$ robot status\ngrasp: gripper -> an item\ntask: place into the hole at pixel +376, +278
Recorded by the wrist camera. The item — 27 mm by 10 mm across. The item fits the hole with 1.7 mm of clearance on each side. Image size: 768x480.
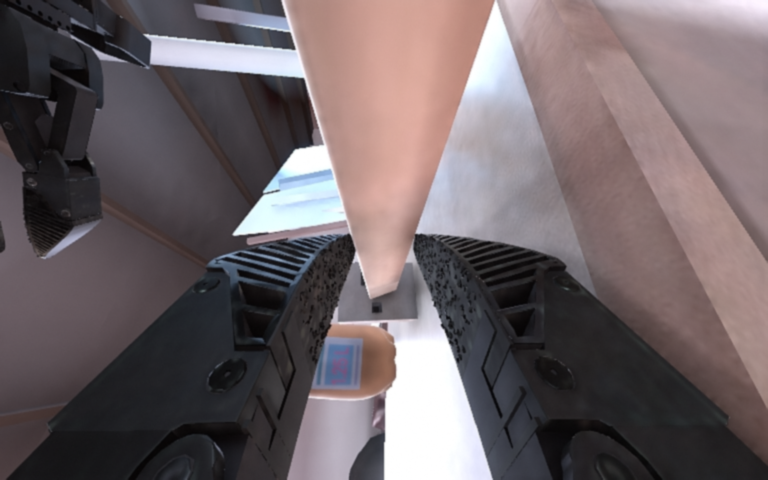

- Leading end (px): (381, 289)
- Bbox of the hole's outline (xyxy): [360, 271, 391, 285]
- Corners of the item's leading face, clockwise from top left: (366, 289), (392, 280), (396, 289), (370, 299)
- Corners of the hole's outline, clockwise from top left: (360, 272), (390, 271), (391, 285), (360, 285)
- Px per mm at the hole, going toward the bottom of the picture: 1.0
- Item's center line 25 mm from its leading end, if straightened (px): (384, 283)
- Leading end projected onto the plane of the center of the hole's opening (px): (381, 289)
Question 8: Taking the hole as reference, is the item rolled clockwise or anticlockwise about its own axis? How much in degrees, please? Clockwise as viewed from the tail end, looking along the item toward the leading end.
18° anticlockwise
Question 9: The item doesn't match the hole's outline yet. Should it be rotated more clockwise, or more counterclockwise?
It should be rotated more clockwise.
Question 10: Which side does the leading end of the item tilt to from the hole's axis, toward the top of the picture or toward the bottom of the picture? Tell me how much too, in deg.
1° up
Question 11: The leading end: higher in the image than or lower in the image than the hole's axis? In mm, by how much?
11.1 mm lower
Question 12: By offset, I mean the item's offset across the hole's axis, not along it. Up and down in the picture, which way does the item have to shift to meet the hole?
Up
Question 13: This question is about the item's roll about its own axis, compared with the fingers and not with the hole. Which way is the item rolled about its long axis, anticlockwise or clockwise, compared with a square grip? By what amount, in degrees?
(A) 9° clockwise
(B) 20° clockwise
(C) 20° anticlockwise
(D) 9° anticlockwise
C
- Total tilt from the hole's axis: 6°
